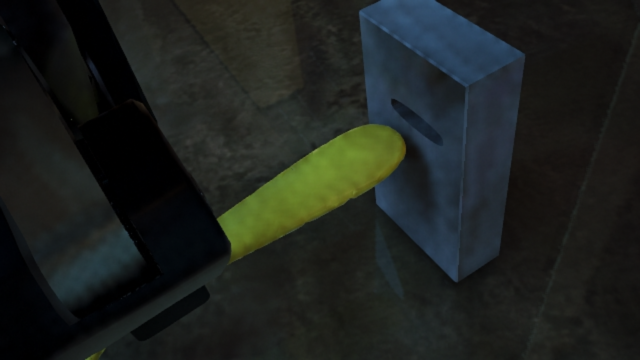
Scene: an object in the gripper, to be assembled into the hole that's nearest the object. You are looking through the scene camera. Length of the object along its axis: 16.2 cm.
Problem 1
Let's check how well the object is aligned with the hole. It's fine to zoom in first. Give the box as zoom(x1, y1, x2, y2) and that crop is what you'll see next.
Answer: zoom(180, 10, 500, 330)
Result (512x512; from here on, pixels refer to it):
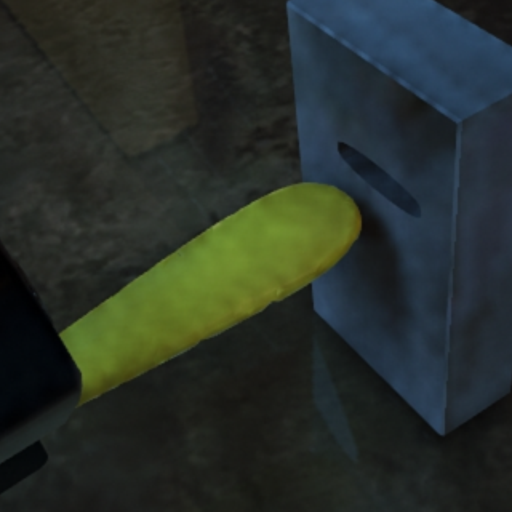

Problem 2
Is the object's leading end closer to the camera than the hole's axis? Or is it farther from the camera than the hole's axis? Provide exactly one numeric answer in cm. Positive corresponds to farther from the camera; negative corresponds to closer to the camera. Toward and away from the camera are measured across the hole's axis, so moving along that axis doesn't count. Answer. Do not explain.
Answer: +0.92

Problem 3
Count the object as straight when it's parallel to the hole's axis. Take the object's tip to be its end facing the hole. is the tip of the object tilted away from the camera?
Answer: no

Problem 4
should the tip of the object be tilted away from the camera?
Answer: yes
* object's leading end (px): (349, 197)
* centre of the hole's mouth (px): (377, 178)
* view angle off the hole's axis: 63°
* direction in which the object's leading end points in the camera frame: [0.83, -0.53, 0.19]
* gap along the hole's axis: 0.21 cm
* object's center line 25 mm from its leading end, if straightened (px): (236, 260)
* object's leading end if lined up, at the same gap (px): (368, 183)
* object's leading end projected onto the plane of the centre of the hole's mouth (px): (358, 192)
